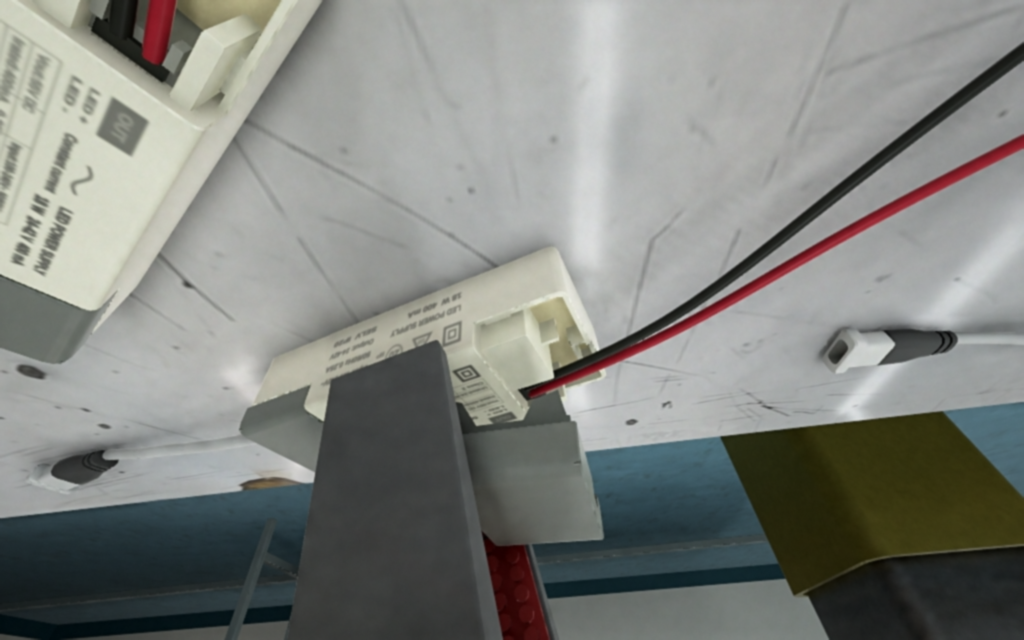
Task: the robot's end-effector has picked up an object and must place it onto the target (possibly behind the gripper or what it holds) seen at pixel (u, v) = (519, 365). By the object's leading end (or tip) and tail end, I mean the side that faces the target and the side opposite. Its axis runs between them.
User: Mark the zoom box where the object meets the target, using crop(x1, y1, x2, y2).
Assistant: crop(420, 300, 700, 580)
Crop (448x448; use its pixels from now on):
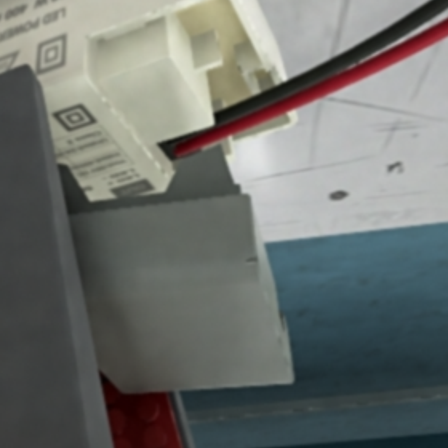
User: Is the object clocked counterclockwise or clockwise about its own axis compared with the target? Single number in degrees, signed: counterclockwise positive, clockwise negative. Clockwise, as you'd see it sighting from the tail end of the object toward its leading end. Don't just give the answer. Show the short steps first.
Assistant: Across its leading end, its midline runs from (94, 228) to (243, 211)
Matched to the target, that would run from (99, 234) to (240, 204)
So it's rolled about 11° clockwise
So: -11
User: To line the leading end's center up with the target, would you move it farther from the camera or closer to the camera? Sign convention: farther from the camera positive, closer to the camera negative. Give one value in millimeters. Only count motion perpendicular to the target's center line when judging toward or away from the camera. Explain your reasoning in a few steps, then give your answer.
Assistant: Leading end at (167, 220), target at (158, 104)
Gap along the axis ≈ 20.4 mm
Pushed straight on, it lands at (157, 106)
Its miss has a component of 2.1 px farther from the camera
Scale that way ≈ 3.79 px/mm
Offset = 2.1 / 3.79 = 0.6 mm
So: -0.6
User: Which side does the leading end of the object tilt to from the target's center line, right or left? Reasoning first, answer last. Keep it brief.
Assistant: Leading end at (167, 220)
10 mm back along its center line: (168, 290)
If it were straight, that would be at (173, 289)
The difference has a component of 5.2 px left
At about 7.63 px/mm, that's 5.2 / 7.63 = 0.7 mm
Its tail end leans asin(0.7 / 10) = 4° that way, so its leading end points right
So: right
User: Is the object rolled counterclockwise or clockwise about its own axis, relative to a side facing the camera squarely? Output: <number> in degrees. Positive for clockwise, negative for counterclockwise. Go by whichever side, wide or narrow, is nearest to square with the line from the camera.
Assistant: -13
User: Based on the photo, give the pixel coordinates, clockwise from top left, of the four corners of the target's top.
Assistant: (94, 82), (169, 55), (217, 124), (149, 146)
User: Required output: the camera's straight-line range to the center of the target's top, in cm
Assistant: 10.6 cm
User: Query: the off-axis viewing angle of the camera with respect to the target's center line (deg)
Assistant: 52 degrees
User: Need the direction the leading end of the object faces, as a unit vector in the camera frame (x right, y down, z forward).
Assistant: [0.01, -0.71, 0.70]
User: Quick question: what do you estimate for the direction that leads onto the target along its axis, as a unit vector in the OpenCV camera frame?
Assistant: [-0.06, -0.71, 0.70]
